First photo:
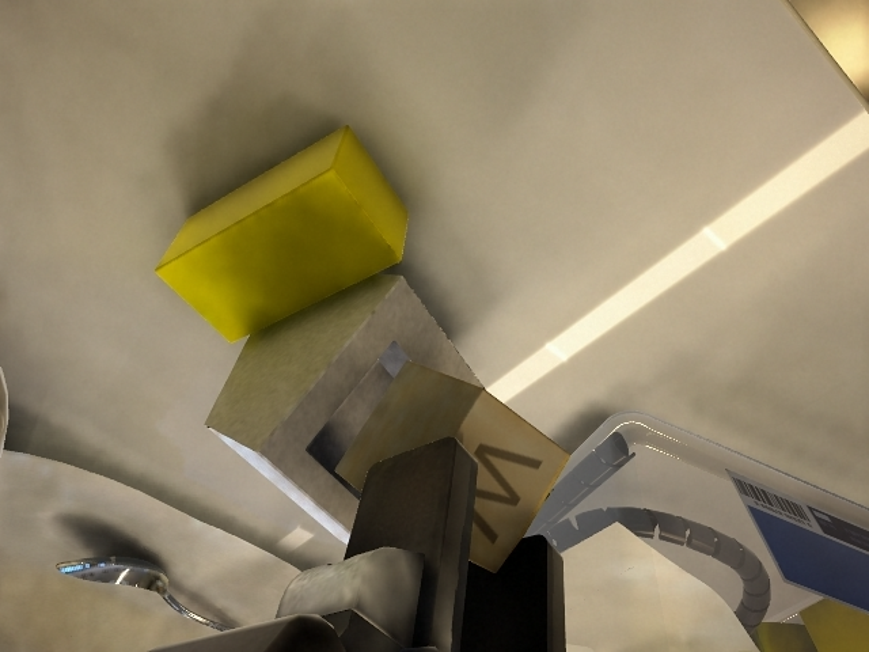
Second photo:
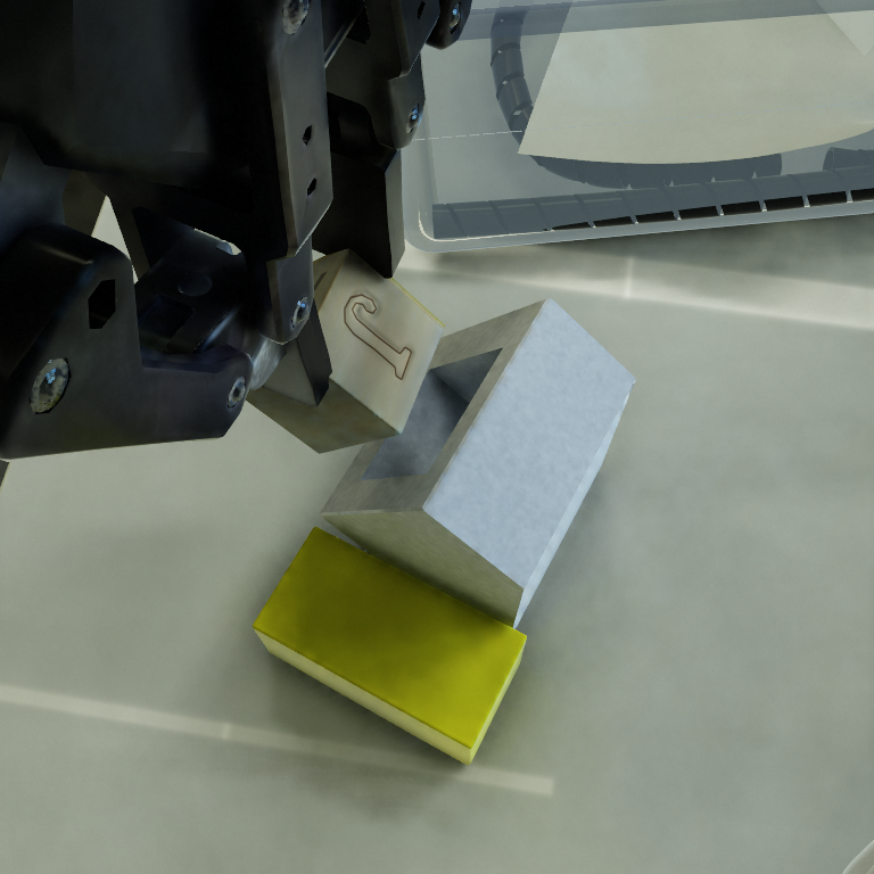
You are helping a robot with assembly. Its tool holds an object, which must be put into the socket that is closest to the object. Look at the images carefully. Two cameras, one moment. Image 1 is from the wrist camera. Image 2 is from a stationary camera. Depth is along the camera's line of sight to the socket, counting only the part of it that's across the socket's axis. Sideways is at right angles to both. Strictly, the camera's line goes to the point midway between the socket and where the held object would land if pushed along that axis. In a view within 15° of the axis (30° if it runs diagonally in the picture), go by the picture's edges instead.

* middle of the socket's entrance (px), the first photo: (391, 434)
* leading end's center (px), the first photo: (416, 442)
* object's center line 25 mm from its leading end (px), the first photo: (478, 482)
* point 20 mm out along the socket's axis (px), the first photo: (443, 453)
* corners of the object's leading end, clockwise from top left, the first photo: (405, 358), (488, 418), (426, 520), (333, 470)
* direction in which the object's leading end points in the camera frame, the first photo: [-0.53, -0.17, 0.83]
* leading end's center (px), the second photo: (381, 391)
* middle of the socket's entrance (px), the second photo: (428, 416)
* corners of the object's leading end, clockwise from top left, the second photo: (364, 354), (446, 324), (402, 435), (318, 456)
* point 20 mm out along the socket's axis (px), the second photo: (364, 363)
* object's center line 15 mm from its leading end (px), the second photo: (334, 351)
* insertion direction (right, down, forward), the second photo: [0.72, 0.60, 0.35]
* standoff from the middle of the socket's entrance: 13.2 mm
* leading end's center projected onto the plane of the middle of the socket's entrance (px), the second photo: (424, 426)
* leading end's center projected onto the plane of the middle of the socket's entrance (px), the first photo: (382, 430)

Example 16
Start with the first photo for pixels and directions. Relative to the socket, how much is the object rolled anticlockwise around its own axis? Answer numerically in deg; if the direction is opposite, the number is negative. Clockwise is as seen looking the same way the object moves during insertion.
+11.9

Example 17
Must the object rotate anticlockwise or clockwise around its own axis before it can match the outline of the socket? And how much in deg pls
clockwise, 11.9°

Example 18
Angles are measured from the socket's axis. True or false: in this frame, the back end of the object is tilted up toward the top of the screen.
False

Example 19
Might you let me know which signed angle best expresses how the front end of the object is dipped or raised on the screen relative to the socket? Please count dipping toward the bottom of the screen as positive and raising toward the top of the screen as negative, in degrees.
-7.9°

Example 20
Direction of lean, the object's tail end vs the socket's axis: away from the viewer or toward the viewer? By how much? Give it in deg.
toward, 6.8°

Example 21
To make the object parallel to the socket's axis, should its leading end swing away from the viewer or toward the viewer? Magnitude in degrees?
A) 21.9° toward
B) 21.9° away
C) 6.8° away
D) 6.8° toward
D

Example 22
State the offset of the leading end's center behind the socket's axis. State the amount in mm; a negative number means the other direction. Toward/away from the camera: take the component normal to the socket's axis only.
-3.1
